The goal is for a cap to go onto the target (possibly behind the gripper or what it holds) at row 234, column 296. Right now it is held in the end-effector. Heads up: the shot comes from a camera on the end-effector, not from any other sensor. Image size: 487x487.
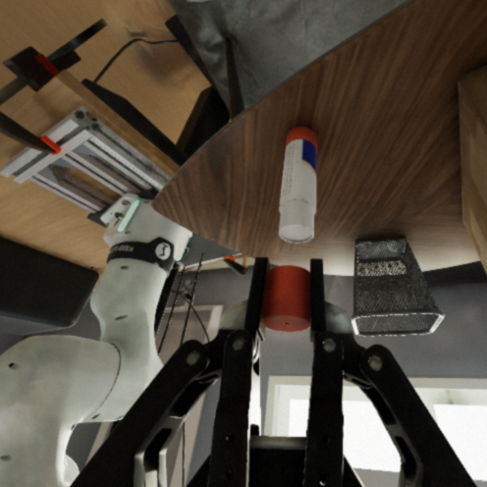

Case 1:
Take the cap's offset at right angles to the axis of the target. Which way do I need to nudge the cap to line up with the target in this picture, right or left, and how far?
Right, 2.4 mm

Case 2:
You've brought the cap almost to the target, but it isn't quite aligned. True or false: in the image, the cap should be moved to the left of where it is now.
False

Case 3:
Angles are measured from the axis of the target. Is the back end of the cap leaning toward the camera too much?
Yes
